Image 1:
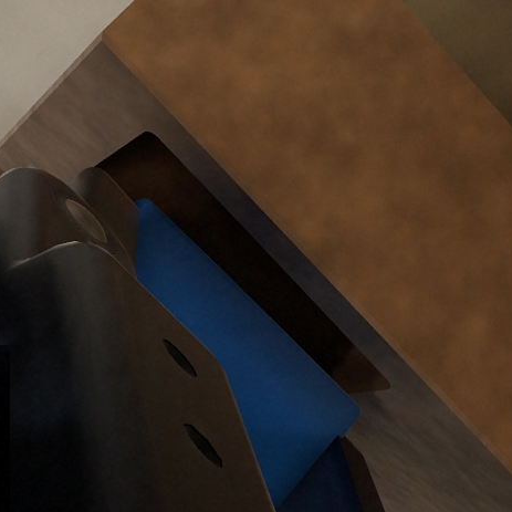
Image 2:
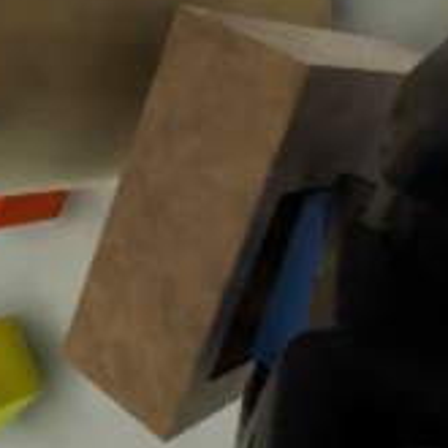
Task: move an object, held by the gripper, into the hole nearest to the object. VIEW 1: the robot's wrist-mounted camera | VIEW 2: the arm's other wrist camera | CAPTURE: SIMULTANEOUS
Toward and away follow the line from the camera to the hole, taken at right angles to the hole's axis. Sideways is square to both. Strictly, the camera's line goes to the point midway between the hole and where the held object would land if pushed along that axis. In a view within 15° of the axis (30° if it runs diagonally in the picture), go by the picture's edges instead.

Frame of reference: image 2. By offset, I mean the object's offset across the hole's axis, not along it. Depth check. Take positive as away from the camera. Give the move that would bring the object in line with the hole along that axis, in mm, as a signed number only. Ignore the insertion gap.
-1.7
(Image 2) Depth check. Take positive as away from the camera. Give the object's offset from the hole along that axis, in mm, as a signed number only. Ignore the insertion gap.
+1.7
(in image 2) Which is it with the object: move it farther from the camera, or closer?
Move it closer to the camera, 1.7 mm.
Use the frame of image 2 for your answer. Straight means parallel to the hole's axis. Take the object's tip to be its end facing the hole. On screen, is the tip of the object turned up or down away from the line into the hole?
up
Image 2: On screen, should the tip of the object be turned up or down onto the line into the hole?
down
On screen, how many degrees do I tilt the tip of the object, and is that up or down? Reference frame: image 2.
2°, down
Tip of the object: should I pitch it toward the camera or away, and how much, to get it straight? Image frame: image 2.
Toward, 3°
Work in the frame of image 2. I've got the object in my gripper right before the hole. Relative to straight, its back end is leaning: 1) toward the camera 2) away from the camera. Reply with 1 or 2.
1
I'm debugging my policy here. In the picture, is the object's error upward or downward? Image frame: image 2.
Upward
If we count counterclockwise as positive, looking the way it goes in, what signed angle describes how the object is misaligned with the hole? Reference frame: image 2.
4°
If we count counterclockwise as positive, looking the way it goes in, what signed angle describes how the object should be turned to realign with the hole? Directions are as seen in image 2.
-4°
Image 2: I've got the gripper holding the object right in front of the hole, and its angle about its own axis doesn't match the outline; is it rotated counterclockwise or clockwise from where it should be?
It's rotated 4° counterclockwise from where it should be.
